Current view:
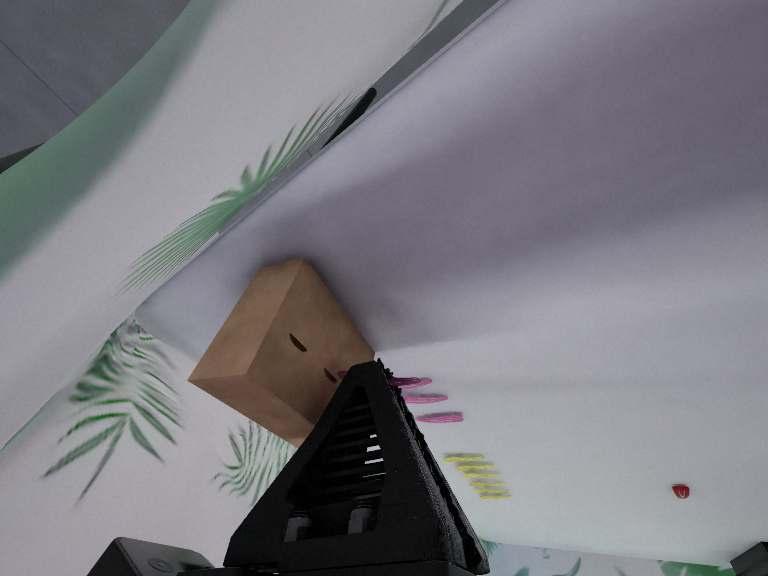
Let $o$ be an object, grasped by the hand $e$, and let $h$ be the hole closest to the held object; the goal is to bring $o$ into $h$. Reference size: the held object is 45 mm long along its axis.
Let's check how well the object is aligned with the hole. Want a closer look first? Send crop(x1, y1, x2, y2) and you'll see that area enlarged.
crop(290, 300, 430, 440)
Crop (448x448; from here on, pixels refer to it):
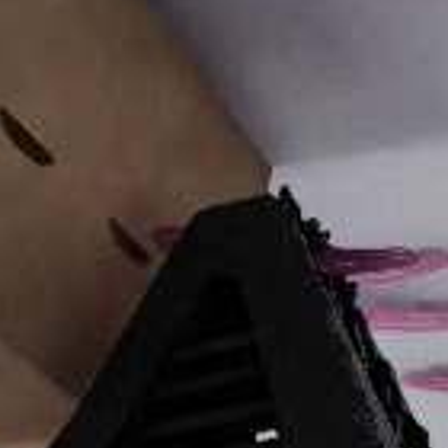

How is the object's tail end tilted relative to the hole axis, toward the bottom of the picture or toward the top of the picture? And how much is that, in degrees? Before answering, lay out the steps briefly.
Leading end at x=156, y=245
30 mm back along its center line: x=321, y=258
If it were straight, that would be at x=327, y=230
The difference has a component of 26.8 px toward the bottom of the picture
At about 7.01 px/mm, that's 26.8 / 7.01 = 3.8 mm
Its tail end leans asin(3.8 / 30) = 7° that way, so its leading end points toward the top of the picture
Final answer: down, 7°

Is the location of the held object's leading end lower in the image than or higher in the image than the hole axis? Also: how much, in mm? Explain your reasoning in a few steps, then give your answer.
Leading end at x=156, y=245, hole at x=129, y=245
Gap along the axis ≈ 3.9 mm
Pushed straight in, it lands at x=135, y=247
Its miss has a component of 2.3 px toward the bottom of the picture
Scale that way ≈ 6.4 px/mm
Offset = 2.3 / 6.4 = 0.4 mm
Final answer: lower, 0.4 mm
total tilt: 9°
